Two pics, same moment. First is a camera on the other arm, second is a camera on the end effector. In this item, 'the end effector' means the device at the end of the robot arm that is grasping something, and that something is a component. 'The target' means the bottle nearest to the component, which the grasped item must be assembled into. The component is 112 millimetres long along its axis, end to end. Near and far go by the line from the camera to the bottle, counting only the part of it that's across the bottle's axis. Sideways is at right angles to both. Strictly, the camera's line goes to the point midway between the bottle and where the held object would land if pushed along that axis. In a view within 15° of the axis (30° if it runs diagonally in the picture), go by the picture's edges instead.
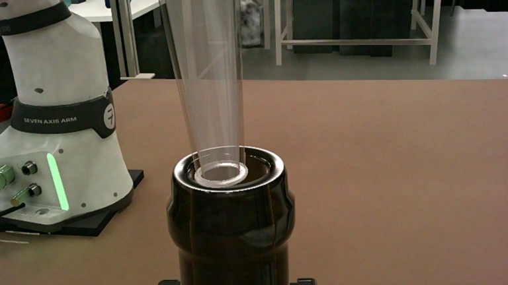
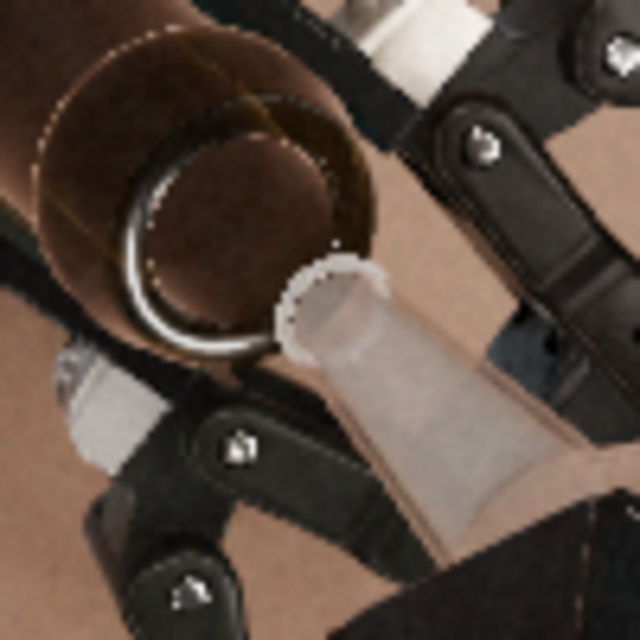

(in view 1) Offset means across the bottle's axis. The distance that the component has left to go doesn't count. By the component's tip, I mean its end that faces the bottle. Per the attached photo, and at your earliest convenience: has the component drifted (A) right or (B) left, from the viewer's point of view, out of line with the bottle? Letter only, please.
B
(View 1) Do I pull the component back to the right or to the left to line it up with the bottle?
right
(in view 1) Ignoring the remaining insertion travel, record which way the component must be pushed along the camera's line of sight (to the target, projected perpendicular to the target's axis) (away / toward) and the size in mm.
Away, 11.0 mm
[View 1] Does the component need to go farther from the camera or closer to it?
Farther from the camera, by 11.0 mm.
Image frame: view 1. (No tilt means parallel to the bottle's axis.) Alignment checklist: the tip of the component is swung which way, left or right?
right
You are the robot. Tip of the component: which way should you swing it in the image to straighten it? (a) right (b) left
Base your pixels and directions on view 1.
b
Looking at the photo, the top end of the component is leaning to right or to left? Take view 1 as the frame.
left
